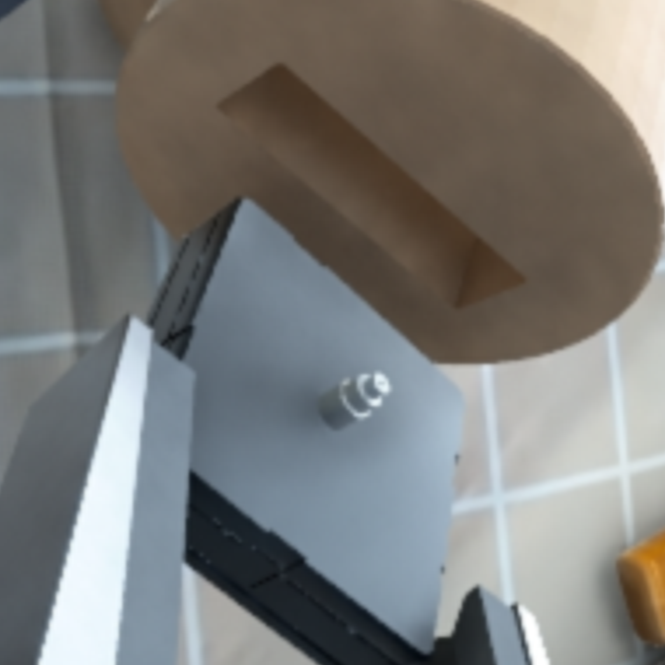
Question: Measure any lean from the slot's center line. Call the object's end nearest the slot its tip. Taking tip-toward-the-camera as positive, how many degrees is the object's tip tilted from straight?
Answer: -14 degrees
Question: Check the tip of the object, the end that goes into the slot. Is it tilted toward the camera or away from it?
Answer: Away from it
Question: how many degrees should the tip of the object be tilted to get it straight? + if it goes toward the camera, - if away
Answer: +14°
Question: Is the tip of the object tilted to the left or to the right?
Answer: The tip is tilted to the left.
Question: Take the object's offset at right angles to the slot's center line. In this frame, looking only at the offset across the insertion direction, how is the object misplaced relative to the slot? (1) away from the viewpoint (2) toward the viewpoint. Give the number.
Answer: 1
